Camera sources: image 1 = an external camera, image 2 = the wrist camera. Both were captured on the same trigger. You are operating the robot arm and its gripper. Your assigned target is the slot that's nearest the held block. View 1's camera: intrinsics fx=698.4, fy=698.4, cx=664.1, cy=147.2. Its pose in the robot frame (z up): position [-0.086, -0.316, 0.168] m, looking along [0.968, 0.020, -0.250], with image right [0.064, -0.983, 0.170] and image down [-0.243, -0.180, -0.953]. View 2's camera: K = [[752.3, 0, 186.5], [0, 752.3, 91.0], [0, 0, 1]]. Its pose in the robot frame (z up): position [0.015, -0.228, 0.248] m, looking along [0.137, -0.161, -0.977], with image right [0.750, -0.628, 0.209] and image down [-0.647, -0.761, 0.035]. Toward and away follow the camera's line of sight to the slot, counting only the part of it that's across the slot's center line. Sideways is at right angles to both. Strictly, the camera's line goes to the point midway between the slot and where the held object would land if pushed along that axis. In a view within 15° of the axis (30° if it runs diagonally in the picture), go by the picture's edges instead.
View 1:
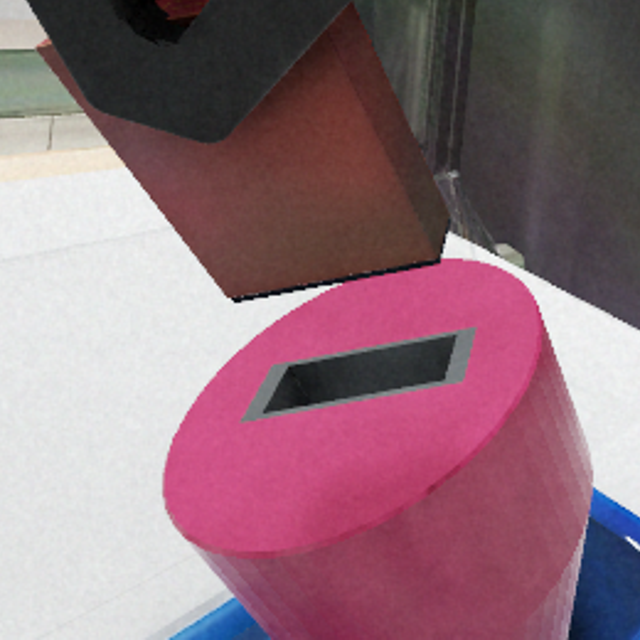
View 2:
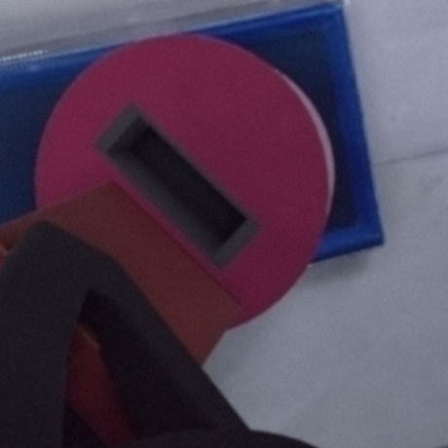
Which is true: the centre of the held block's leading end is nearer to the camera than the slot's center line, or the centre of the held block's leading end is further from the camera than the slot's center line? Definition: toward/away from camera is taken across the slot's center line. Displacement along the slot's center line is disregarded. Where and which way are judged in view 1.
nearer
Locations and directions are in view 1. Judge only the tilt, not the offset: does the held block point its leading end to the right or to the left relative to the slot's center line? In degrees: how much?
2.9° right
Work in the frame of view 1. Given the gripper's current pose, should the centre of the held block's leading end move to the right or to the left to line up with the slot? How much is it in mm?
5.6 mm left
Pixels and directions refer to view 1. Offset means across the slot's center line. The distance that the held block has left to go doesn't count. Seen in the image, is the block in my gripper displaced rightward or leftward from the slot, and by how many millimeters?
Rightward, 5.6 mm
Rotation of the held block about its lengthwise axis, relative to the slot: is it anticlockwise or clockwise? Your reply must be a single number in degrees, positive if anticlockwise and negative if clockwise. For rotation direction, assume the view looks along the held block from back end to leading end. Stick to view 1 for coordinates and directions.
0.4
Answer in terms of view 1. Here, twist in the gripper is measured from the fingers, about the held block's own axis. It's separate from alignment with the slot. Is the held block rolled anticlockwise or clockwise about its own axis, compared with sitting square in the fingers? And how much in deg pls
1.1° anticlockwise
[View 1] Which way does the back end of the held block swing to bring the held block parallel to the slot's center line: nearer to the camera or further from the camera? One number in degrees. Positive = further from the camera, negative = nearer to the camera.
5.0
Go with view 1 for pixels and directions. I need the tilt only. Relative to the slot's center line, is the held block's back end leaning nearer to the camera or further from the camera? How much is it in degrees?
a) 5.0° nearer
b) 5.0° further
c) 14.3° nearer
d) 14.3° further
a
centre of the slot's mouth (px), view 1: [363, 372]
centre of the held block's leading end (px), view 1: [346, 261]
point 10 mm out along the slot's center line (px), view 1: [340, 332]
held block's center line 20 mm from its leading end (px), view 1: [283, 157]
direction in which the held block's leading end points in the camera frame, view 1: [0.17, 0.81, 0.57]
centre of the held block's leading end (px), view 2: [159, 260]
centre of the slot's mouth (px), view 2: [175, 184]
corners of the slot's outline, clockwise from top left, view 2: [138, 114], [247, 218], [212, 256], [106, 151]
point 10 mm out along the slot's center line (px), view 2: [163, 188]
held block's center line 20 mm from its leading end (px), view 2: [119, 293]
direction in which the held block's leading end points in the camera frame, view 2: [0.28, -0.04, 0.96]
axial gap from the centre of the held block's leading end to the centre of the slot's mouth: 27.8 mm
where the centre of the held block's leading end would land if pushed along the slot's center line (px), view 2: [192, 237]
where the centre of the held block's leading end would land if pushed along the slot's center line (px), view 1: [411, 387]
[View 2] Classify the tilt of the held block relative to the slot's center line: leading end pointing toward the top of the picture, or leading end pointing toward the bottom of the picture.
up
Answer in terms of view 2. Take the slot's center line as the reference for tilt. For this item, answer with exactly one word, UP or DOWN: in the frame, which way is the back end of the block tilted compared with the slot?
DOWN
